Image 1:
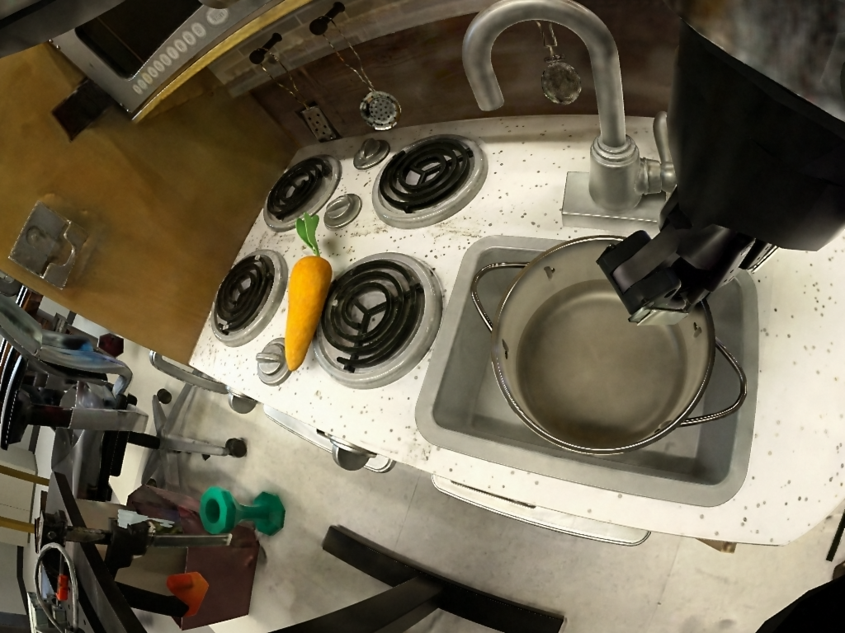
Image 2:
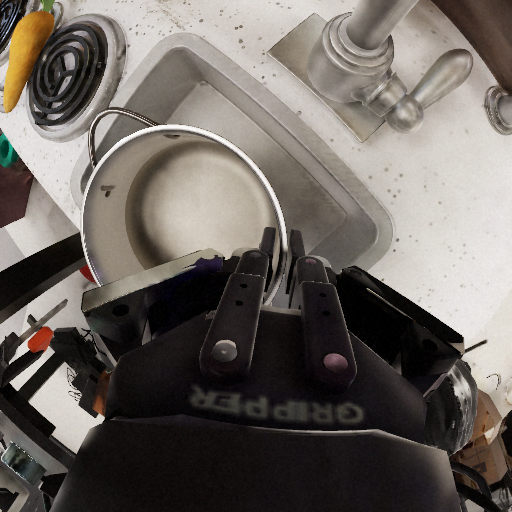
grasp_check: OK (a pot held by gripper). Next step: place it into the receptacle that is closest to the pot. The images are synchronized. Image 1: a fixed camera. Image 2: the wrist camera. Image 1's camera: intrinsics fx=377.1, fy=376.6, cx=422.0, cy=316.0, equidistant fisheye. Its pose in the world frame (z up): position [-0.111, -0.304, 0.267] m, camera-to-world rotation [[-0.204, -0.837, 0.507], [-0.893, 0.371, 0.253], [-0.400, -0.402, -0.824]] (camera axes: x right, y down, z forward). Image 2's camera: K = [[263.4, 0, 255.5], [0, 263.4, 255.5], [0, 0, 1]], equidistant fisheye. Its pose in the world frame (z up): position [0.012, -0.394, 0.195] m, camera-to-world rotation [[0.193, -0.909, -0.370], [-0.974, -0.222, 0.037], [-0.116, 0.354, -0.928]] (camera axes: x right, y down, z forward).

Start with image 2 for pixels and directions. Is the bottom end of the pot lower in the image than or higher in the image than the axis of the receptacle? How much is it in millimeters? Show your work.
Leading end at (201, 220), receptacle at (210, 203)
Gap along the axis ≈ 7.8 mm
Pushed straight in, it lands at (204, 217)
Its miss has a component of 14.8 px toward the bottom of the picture
Scale that way ≈ 1.27 px/mm
Offset = 14.8 / 1.27 = 11.7 mm
Answer: 11.7 mm lower
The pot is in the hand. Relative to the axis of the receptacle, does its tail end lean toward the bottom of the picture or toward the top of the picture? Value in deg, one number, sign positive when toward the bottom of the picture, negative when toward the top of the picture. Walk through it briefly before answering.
Leading end at (201, 220)
50 mm back along its center line: (174, 239)
If it were straight, that would be at (175, 240)
The difference has a component of 0.8 px toward the top of the picture
At about 1.65 px/mm, that's 0.8 / 1.65 = 0.5 mm
Its tail end leans asin(0.5 / 50) = 1° that way, so its leading end points toward the bottom of the picture
Answer: -1
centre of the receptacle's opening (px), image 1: (597, 351)
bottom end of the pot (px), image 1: (601, 365)
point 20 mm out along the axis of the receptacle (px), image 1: (598, 342)
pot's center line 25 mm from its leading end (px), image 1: (602, 353)
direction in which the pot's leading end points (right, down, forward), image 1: [0.41, 0.41, 0.82]
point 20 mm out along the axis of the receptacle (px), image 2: (202, 207)
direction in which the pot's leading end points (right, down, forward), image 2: [0.12, -0.34, 0.93]
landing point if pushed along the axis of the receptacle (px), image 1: (600, 368)
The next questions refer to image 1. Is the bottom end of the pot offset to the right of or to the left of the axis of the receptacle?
right
